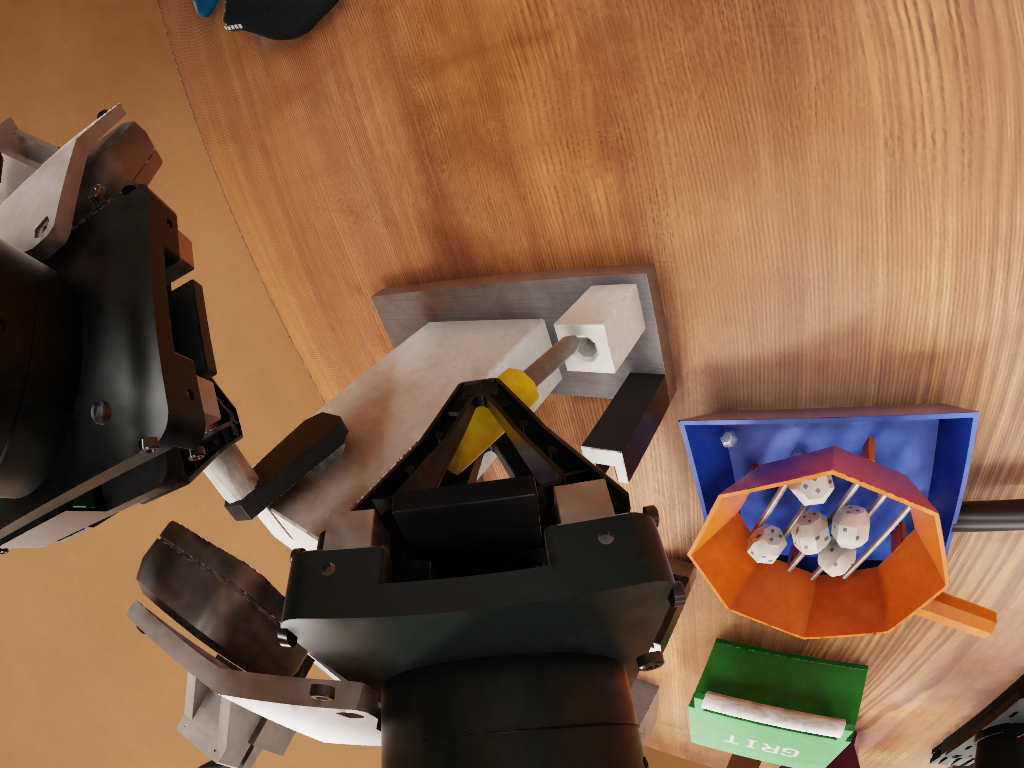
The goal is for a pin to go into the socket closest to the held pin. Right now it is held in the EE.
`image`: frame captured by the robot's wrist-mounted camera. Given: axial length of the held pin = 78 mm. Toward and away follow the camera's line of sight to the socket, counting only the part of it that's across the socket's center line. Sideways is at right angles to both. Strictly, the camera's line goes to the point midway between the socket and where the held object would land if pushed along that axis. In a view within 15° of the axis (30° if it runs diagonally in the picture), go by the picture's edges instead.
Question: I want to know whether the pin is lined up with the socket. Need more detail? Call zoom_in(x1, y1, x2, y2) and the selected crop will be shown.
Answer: zoom_in(530, 310, 630, 410)
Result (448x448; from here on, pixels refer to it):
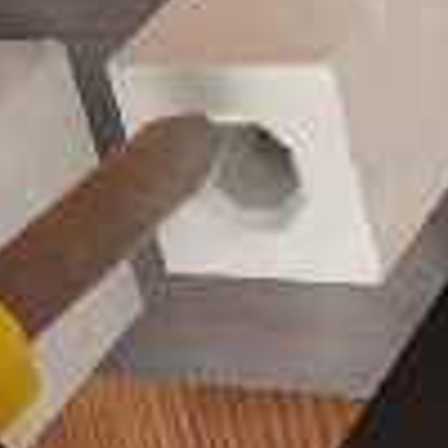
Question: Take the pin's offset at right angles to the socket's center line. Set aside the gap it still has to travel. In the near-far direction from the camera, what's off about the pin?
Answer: It's too near the camera.
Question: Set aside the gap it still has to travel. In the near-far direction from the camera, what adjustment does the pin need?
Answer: Move it farther from the camera.
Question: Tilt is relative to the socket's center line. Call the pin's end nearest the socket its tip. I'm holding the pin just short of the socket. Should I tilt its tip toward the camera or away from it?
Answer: Away from the camera.
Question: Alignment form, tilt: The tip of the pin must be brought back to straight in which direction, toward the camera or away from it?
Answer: The tip must be brought back 6° away from the camera.
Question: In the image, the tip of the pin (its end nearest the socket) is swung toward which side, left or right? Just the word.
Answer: right
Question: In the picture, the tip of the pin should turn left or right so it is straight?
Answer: left
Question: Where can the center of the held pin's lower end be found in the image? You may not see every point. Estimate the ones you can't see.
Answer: (203, 130)
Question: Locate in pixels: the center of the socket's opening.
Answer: (243, 174)
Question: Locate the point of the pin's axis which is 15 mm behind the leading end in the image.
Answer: (110, 212)
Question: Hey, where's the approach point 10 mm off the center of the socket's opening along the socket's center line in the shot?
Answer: (197, 230)
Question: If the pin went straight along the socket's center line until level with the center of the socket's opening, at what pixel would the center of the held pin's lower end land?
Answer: (211, 121)
